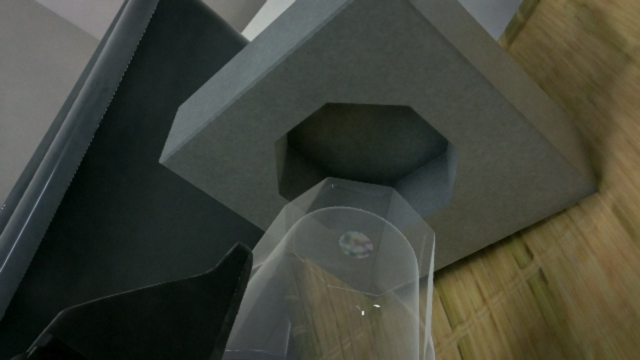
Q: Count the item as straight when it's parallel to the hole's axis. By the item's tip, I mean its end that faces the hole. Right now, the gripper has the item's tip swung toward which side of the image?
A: Right
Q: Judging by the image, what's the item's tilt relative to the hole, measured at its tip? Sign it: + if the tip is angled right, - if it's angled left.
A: 10.3°
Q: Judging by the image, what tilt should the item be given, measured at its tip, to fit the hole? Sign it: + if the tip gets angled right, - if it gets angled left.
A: -10.3°
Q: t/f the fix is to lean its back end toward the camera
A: false
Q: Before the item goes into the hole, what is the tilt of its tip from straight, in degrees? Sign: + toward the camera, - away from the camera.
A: -10.5°
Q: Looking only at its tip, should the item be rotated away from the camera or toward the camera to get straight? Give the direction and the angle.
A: Toward the camera, 10.5°
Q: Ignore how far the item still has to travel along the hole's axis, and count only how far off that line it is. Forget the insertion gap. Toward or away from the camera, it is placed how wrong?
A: Too far away from the camera
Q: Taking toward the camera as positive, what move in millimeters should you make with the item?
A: 11 mm
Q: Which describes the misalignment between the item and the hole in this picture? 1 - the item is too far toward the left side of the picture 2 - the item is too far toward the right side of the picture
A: 1
